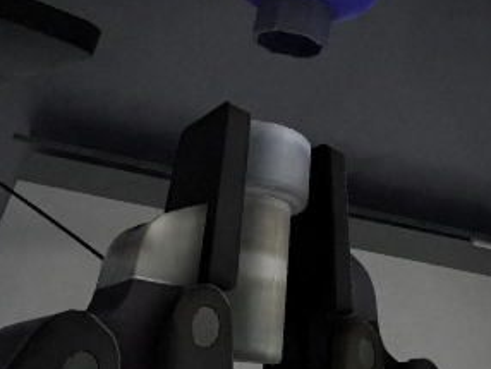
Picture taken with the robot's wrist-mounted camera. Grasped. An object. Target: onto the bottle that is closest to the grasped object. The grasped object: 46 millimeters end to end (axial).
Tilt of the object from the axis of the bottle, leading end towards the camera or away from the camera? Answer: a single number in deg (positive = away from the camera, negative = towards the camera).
16
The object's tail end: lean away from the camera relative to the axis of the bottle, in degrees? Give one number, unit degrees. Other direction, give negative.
-16
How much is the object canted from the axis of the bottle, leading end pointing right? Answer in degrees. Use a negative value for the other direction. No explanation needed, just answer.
-5
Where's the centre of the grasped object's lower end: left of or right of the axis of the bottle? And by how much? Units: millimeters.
left, 3 mm
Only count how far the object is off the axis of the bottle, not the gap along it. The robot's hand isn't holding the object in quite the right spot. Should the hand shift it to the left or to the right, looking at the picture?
It should shift it to the right.
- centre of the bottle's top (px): (288, 44)
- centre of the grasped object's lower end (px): (257, 144)
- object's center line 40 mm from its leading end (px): (237, 326)
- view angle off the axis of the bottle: 70°
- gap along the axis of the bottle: 29 mm
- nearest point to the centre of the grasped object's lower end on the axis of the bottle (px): (268, 145)
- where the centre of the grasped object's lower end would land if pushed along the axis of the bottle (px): (278, 45)
